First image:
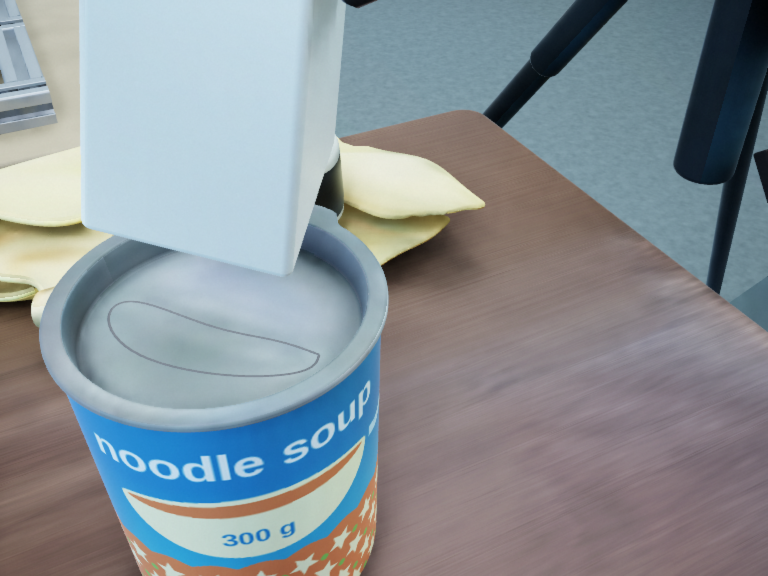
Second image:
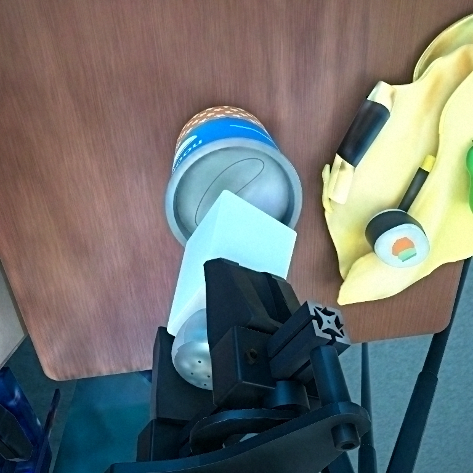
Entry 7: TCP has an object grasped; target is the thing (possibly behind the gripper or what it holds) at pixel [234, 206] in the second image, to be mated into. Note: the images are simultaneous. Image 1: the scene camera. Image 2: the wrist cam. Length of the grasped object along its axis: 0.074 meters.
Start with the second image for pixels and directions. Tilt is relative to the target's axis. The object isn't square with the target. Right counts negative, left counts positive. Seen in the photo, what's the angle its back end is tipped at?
16°
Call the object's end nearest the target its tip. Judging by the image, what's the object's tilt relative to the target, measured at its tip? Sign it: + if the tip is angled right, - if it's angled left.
16°
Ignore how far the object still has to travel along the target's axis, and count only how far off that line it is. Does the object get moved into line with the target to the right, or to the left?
right
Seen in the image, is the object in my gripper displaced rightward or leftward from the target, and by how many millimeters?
Leftward, 1.0 mm
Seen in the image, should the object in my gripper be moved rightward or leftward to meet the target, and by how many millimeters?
Rightward, 1.0 mm
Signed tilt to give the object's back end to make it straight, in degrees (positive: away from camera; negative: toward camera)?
-3°
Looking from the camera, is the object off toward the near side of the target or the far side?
Far side
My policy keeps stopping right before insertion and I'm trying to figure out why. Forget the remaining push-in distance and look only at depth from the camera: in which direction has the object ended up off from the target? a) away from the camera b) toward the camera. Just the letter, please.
a
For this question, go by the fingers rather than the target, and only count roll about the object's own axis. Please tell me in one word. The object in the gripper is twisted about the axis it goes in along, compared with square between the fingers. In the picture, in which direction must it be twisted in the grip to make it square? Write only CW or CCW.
CCW
